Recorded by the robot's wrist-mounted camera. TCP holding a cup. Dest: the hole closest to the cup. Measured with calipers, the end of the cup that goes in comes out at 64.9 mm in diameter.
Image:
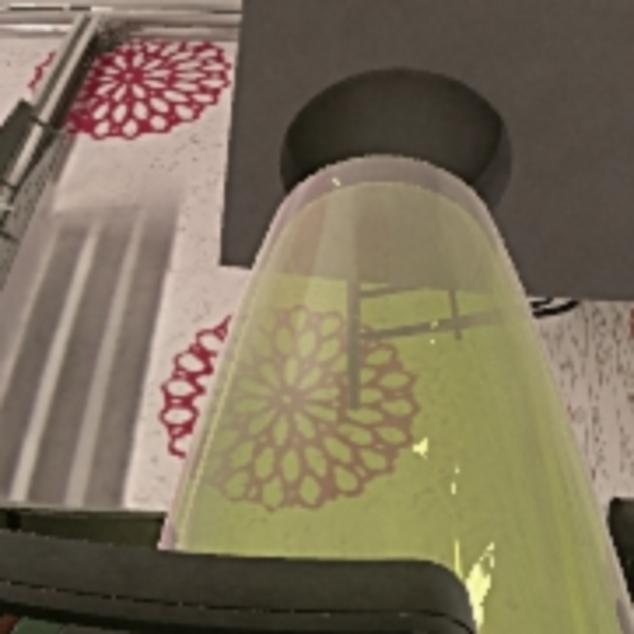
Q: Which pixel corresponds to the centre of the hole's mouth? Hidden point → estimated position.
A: (396, 168)
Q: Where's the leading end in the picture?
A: (382, 248)
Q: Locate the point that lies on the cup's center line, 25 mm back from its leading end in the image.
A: (383, 310)
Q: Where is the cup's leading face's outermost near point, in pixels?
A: (376, 152)
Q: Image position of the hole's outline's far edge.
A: (401, 254)
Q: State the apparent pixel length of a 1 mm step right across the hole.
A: 3.4
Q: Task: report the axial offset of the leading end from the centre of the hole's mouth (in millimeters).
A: 34.5 mm
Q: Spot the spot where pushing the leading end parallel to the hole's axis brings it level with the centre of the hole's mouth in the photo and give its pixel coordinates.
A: (379, 169)
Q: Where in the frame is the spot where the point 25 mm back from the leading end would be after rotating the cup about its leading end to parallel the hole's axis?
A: (386, 317)
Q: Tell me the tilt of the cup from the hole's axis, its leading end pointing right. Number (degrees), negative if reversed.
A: 1
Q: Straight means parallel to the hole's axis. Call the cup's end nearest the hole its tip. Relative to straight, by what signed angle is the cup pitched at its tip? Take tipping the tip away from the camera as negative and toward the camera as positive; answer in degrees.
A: -5°
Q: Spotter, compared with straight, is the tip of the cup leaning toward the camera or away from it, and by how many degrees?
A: Away from the camera, 5°
